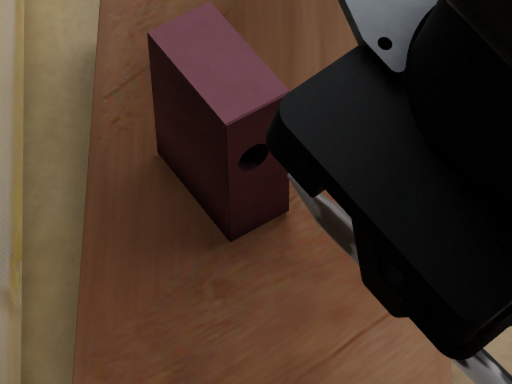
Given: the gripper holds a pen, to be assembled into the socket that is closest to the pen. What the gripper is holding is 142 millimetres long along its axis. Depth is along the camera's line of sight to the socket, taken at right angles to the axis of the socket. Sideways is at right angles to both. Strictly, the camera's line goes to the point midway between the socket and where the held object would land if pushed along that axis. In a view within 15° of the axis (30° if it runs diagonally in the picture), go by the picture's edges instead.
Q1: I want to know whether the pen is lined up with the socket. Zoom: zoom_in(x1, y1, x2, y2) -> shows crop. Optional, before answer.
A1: zoom_in(210, 70, 400, 260)
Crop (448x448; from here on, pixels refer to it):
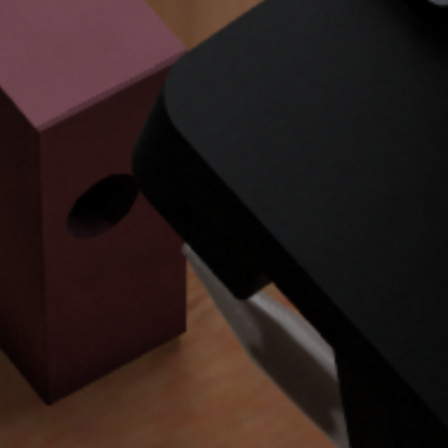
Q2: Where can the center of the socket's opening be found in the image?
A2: (102, 206)
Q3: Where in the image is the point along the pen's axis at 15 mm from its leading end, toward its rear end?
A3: (270, 333)
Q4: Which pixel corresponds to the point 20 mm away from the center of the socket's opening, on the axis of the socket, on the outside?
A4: (195, 316)
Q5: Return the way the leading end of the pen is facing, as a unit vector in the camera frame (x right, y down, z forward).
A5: [-0.67, -0.68, 0.30]
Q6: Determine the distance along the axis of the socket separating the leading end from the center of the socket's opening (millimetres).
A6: 15.1
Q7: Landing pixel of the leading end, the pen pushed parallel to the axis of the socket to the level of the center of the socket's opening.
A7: (112, 163)
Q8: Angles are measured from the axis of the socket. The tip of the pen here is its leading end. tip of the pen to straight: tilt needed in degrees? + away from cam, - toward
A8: +13°
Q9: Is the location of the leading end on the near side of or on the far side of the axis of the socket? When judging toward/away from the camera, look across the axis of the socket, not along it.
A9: Near side
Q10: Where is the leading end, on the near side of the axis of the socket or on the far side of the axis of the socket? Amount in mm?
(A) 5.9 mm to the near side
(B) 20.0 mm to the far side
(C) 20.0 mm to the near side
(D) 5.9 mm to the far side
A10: A
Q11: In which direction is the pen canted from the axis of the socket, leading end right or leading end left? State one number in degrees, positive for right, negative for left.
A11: -4
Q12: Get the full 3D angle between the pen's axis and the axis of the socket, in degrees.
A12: 14
